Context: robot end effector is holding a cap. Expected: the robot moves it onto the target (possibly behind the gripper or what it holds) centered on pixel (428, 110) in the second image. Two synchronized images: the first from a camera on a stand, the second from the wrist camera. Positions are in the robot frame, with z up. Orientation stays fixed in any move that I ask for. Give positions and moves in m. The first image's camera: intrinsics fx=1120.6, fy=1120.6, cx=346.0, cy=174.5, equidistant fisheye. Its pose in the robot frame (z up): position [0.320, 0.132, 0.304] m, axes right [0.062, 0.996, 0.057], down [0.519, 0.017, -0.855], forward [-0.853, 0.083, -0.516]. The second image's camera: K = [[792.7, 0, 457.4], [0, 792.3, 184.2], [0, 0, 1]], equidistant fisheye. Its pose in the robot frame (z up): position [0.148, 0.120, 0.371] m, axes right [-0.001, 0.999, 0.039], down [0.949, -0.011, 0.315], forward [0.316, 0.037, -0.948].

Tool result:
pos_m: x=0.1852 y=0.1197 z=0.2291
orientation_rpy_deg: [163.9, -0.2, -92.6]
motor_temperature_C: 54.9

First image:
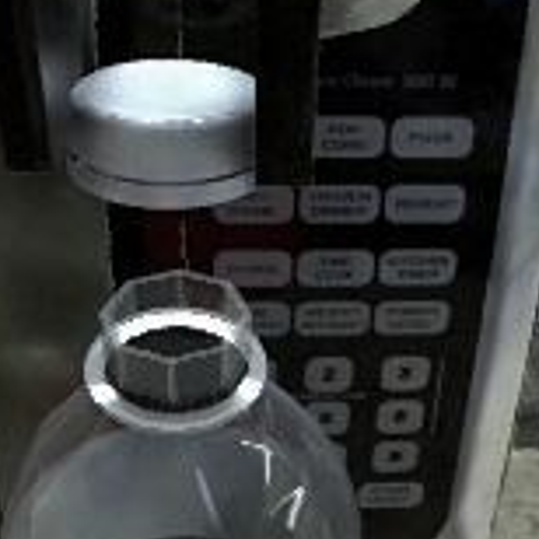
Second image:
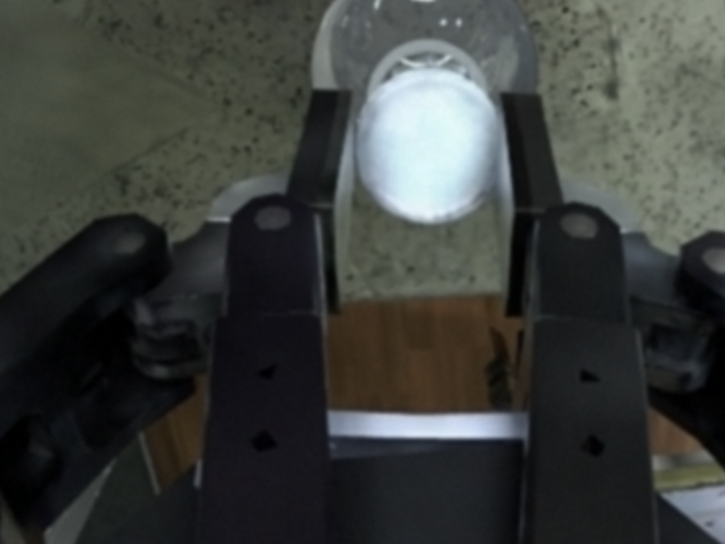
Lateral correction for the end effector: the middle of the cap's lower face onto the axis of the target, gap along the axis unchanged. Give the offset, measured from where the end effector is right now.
x=-0.0002 y=0.0002 z=0.0000

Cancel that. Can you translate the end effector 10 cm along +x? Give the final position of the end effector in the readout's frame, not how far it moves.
x=0.2852 y=0.1197 z=0.2291
